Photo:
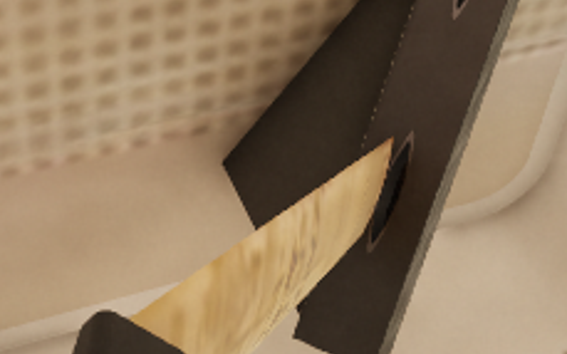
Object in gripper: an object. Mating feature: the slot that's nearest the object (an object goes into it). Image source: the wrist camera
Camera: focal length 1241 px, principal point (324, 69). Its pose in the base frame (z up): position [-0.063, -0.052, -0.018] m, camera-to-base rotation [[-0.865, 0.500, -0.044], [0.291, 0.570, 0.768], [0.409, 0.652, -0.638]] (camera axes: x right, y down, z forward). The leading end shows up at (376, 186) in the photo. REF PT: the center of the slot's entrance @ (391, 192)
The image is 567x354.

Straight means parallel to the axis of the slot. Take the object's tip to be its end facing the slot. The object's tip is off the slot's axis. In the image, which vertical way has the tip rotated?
Up
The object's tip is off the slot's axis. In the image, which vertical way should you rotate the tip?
Down
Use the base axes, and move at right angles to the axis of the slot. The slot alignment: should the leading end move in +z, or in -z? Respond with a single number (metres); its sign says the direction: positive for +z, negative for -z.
0.003
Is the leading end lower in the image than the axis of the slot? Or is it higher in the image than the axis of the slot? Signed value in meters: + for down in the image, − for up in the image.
-0.001
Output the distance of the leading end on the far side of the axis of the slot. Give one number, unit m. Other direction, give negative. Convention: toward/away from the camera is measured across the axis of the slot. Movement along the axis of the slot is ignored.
0.003
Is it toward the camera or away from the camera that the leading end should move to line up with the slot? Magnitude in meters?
toward, 0.003 m
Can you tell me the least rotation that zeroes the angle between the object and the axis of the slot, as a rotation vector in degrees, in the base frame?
[11, 3, 0]
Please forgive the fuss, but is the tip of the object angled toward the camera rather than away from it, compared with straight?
No
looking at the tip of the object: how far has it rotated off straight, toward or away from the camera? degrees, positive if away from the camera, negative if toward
+8°
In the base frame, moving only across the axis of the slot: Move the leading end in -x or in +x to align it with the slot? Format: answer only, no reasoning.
-x
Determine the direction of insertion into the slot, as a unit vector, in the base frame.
[-0.25, 0.88, -0.39]
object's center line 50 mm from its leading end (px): (349, 211)
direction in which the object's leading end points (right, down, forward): [0.19, -0.04, 0.98]
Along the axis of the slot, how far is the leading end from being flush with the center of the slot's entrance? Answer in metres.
Unclear at this size: about 0.000 to 0.022 m. A closer look would settle it.
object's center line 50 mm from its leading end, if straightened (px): (326, 181)
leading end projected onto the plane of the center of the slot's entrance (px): (380, 187)
